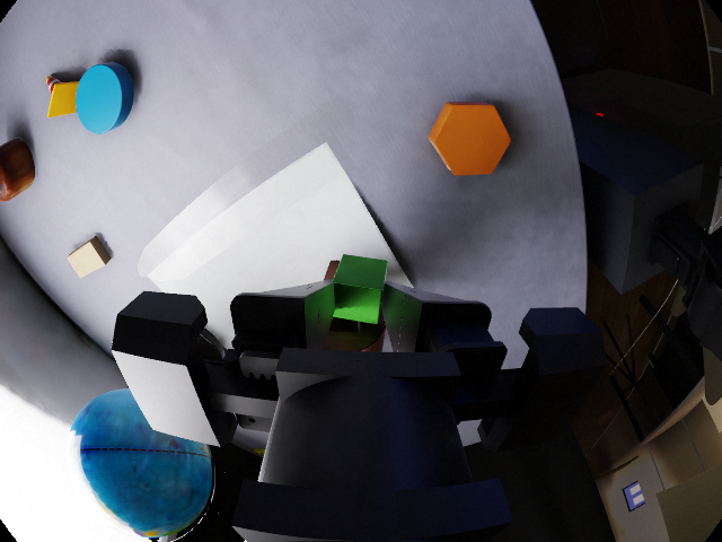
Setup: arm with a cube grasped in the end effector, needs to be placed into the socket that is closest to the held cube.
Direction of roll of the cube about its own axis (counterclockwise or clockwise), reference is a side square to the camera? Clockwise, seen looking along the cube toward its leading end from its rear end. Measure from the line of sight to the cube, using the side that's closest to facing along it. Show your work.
Across its leading end, its midline runs from (337, 301) to (380, 308)
Square to the camera, that would run from (337, 303) to (381, 306)
So it's rolled about 8° clockwise
Final answer: Clockwise
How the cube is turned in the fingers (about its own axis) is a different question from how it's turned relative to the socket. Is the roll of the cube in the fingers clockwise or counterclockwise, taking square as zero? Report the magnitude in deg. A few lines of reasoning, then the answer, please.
Across its leading end, its midline runs from (337, 301) to (380, 308)
Square in the fingers, that would run from (336, 304) to (381, 305)
So it's rolled about 10° clockwise
Final answer: Clockwise, 10°
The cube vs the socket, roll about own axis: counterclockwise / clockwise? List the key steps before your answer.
Across its leading end, its midline runs from (337, 301) to (380, 308)
Matched to the socket, that would run from (336, 304) to (381, 305)
So it's rolled about 11° clockwise
Final answer: Clockwise
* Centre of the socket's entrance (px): (335, 313)
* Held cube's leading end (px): (359, 304)
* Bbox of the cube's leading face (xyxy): [332, 287, 383, 324]
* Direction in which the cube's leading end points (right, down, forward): [-0.05, 0.77, 0.63]
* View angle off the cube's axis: 44°
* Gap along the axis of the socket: 5.5 mm
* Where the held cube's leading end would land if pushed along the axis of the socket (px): (358, 311)
